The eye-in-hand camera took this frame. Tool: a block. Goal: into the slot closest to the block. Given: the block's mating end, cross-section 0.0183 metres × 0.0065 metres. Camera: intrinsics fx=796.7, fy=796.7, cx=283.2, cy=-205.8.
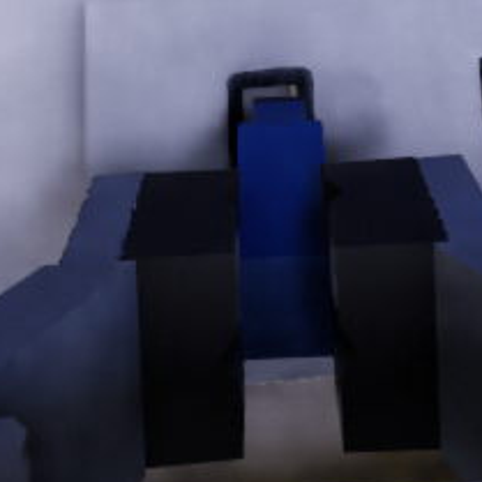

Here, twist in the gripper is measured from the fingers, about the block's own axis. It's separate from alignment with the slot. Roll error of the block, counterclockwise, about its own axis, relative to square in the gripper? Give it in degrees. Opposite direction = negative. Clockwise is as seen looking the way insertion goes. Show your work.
Across its leading end, its midline runs from [254, 169] to [305, 167]
Square in the fingers, that would run from [254, 170] to [305, 167]
So it's rolled about 1° clockwise
So: -1

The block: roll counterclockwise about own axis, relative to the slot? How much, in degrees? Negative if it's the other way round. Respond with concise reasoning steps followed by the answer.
Across its leading end, its midline runs from [254, 169] to [305, 167]
Matched to the slot, that would run from [254, 170] to [305, 166]
So it's rolled about 2° clockwise
So: -2

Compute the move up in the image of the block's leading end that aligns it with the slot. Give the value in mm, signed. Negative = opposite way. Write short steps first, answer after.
Leading end at [280, 168], slot at [274, 163]
Gap along the axis ≈ 6.8 mm
Pushed straight in, it lands at [276, 161]
Its miss has a component of 1.5 px up in the image
Scale that way ≈ 8.15 px/mm
Offset = 1.5 / 8.15 = 0.2 mm
So: -0.2

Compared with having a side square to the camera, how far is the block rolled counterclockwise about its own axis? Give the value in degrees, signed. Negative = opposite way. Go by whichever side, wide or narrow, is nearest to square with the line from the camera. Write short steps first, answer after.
Across its leading end, its midline runs from [254, 169] to [305, 167]
Square to the camera, that would run from [254, 170] to [305, 167]
So it's rolled about 1° clockwise
So: -1

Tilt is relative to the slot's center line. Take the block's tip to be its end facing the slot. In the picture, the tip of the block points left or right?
right

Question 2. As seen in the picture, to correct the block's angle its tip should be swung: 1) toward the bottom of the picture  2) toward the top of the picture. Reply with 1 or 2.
1

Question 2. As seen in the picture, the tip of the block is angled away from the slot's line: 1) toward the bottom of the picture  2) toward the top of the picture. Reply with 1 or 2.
2

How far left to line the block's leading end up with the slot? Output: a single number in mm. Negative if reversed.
+0.2
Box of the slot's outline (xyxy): [241, 84, 308, 247]
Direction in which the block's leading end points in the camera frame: [-0.02, -0.02, 1.00]
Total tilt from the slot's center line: 20 degrees
